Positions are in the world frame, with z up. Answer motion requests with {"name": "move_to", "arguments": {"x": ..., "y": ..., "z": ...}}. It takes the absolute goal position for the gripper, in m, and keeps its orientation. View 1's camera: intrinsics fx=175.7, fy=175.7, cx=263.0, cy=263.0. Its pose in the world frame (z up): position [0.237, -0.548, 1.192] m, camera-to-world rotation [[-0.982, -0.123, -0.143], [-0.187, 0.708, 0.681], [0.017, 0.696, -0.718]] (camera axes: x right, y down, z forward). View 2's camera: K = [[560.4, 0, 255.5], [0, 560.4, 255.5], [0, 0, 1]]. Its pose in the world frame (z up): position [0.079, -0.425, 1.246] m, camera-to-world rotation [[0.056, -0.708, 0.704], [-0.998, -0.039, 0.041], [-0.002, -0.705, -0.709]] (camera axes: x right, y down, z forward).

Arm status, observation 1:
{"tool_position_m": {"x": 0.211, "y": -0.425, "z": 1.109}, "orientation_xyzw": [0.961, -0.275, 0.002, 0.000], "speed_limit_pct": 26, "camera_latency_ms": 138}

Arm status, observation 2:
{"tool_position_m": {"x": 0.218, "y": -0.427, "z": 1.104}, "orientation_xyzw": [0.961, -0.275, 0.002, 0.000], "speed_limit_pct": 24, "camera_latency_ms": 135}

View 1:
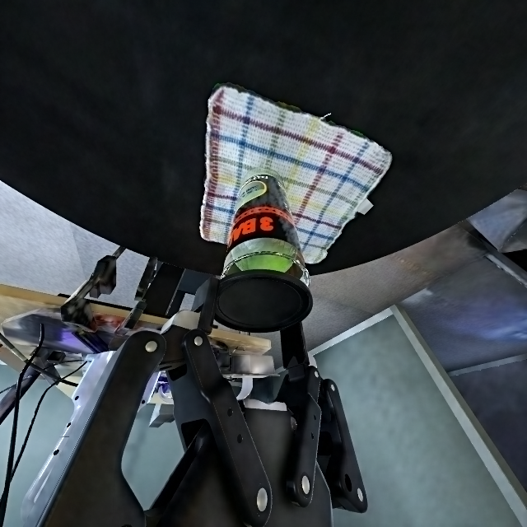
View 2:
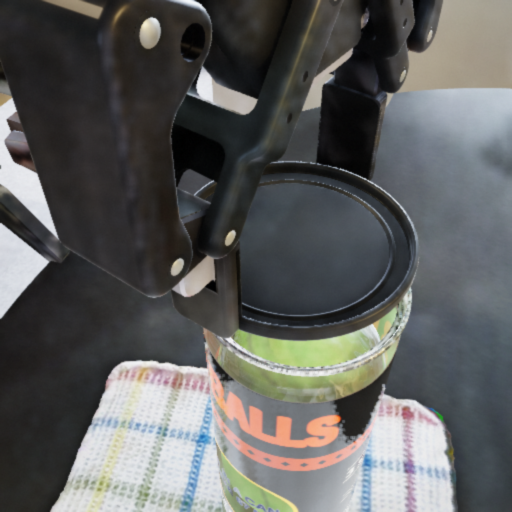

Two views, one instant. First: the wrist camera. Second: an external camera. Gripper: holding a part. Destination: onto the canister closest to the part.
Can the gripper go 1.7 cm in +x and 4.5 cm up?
{"name": "move_to", "arguments": {"x": 0.235, "y": -0.427, "z": 1.149}}
